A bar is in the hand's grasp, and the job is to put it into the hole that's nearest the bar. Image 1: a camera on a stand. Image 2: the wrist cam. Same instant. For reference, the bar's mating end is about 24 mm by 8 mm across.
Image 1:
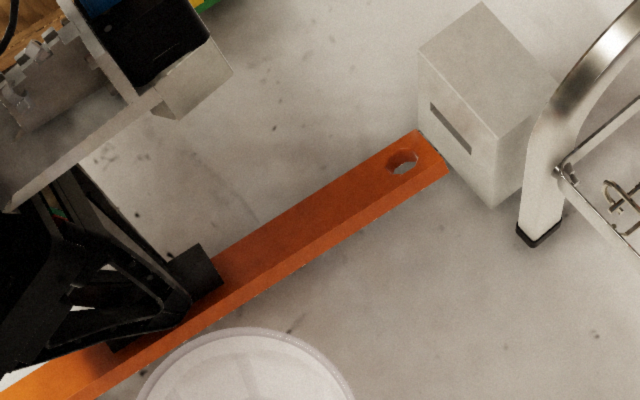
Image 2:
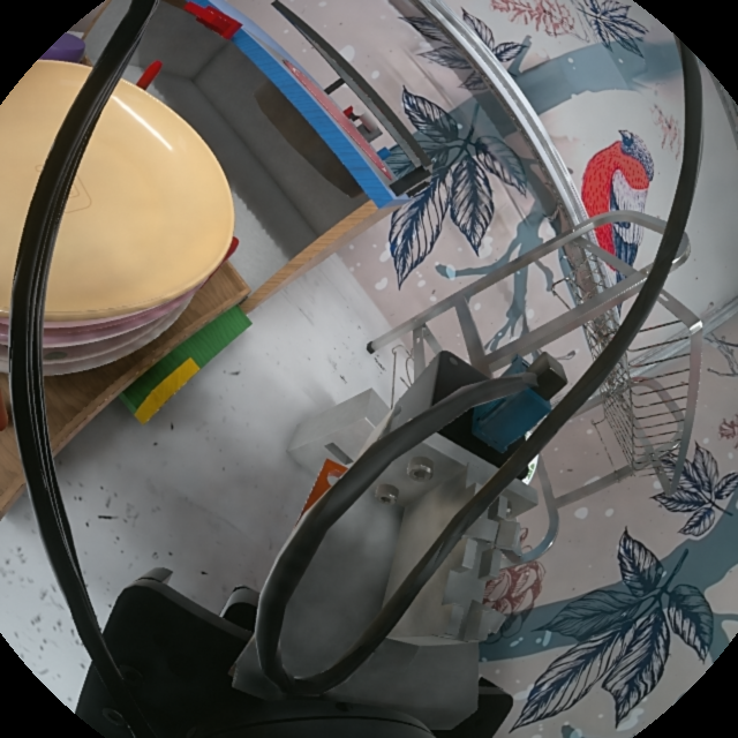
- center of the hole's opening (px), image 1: (450, 128)
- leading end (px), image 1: (432, 150)
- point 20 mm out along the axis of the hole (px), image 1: (411, 159)
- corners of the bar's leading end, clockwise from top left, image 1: (415, 127), (443, 158), (449, 172), (422, 141)
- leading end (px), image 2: (340, 467)
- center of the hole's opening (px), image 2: (339, 454)
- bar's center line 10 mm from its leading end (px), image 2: (336, 478)
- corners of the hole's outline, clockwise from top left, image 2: (323, 445), (332, 442), (354, 462), (345, 465)
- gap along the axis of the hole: 11.6 mm
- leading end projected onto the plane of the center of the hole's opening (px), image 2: (343, 455)
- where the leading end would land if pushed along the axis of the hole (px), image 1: (455, 132)

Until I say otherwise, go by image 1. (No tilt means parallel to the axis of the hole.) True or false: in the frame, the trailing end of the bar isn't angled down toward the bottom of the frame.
True

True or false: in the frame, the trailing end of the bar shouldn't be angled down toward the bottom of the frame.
False

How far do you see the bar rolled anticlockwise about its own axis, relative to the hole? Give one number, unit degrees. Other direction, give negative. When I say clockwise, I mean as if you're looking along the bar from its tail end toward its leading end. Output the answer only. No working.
31

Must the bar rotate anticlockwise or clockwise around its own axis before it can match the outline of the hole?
clockwise

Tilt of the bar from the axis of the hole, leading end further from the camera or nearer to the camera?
nearer

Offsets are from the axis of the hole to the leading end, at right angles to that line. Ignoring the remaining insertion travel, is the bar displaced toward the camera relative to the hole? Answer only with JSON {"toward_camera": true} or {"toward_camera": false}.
{"toward_camera": true}

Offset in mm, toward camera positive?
2.5 mm
